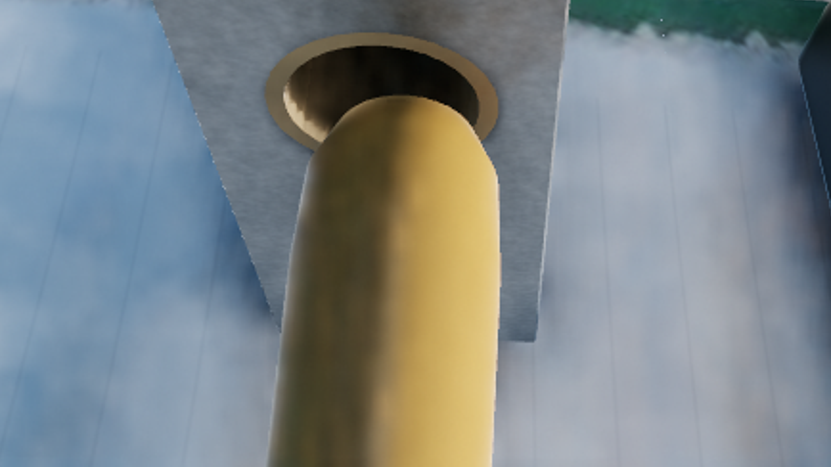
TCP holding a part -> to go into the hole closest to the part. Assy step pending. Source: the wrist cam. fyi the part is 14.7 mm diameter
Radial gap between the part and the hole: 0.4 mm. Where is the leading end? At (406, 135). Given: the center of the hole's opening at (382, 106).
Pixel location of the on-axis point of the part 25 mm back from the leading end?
(381, 434)
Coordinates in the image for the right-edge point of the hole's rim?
(479, 114)
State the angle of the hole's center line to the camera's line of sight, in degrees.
55°
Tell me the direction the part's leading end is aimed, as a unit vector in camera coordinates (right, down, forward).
[0.03, -0.74, 0.68]
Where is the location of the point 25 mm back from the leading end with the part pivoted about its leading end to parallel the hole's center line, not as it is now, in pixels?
(382, 456)
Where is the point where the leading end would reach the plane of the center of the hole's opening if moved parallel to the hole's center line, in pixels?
(408, 103)
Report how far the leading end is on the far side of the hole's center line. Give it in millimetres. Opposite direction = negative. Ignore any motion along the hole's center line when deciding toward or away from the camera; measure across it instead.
-1
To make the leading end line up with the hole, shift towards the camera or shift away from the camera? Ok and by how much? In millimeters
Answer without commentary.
Away, 1 mm
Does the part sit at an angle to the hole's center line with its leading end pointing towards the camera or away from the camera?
Away
